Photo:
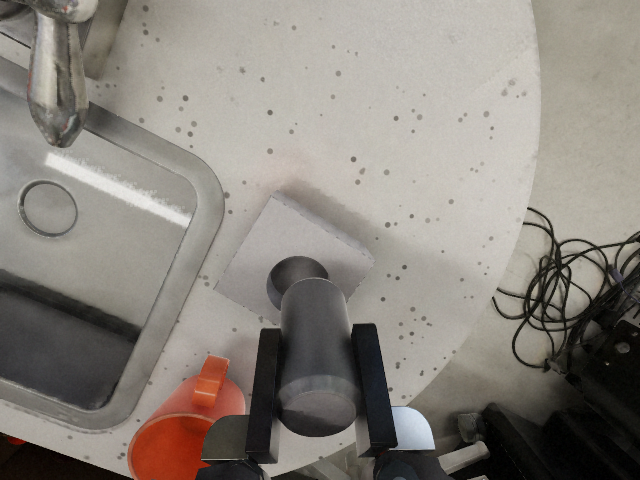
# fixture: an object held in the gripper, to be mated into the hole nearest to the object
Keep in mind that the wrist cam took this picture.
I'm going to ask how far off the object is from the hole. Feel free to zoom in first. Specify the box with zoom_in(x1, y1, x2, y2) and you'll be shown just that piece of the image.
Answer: zoom_in(180, 220, 410, 450)
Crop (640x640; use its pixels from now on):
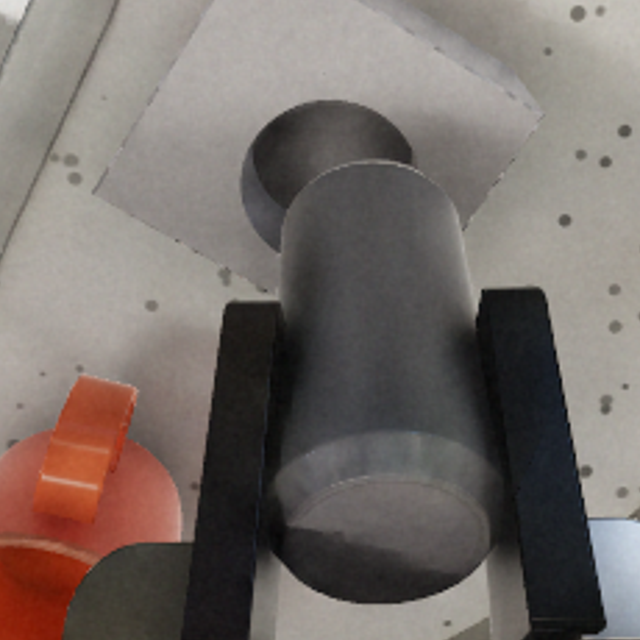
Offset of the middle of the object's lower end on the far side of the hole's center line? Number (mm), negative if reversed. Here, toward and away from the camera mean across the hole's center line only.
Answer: 2
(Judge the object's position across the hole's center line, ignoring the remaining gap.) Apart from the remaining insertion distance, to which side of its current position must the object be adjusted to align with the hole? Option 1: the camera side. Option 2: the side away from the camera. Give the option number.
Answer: 1
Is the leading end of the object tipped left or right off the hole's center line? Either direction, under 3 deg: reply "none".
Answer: none
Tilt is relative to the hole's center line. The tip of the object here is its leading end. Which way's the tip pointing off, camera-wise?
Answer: Toward the camera.
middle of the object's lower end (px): [370, 219]
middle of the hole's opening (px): [330, 185]
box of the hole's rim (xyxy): [240, 99, 419, 268]
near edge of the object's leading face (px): [371, 155]
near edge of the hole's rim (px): [330, 99]
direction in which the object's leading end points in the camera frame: [-0.05, -0.48, 0.88]
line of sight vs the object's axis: 39 deg
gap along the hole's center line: 10 mm
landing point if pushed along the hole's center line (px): [369, 195]
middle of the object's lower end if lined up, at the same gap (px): [329, 209]
